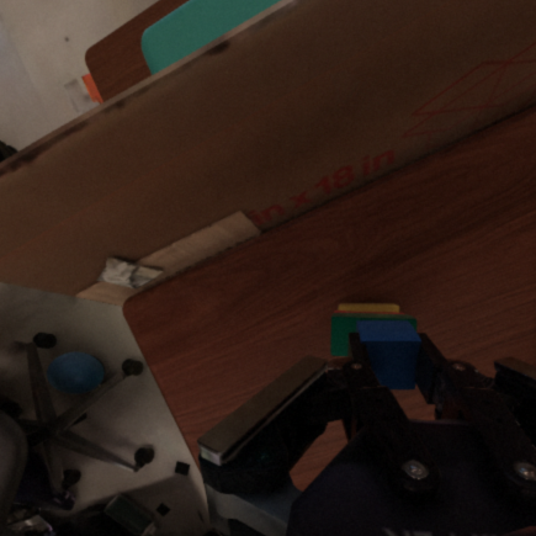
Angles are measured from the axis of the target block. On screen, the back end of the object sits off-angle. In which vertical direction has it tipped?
Down

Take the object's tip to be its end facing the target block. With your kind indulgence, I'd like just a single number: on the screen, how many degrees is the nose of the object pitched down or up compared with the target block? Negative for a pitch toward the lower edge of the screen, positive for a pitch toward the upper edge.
+14°

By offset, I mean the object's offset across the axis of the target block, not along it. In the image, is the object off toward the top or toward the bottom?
Top

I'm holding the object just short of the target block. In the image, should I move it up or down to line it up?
down

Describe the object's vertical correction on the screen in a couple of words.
Move it down

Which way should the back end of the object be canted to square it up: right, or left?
It should be canted left.

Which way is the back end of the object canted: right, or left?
It's canted right.

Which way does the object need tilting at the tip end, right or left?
Right

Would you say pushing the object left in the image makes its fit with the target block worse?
No
